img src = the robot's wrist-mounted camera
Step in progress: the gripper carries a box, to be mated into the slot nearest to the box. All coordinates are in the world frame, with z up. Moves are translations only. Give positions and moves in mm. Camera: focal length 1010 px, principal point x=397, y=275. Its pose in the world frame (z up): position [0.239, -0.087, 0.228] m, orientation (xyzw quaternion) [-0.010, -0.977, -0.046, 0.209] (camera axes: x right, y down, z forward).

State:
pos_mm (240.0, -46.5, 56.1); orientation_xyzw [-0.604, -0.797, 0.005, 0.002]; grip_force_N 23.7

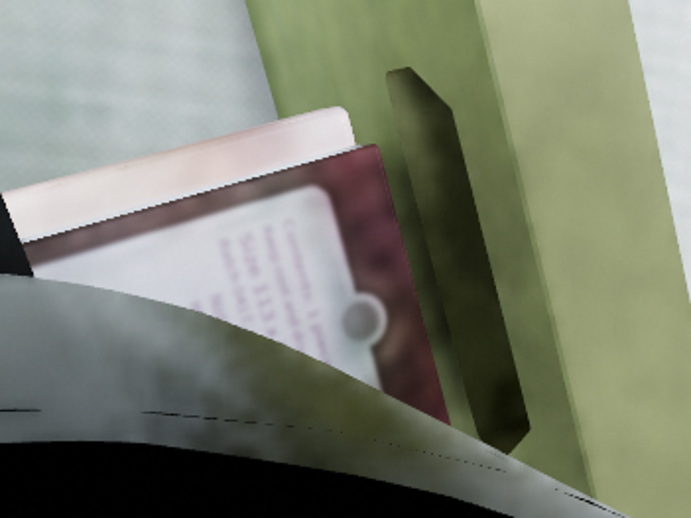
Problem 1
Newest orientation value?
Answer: [-0.604, -0.797, 0.005, 0.002]
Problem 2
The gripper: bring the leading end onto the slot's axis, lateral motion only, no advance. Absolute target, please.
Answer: (240.8, -49.2, 69.0)
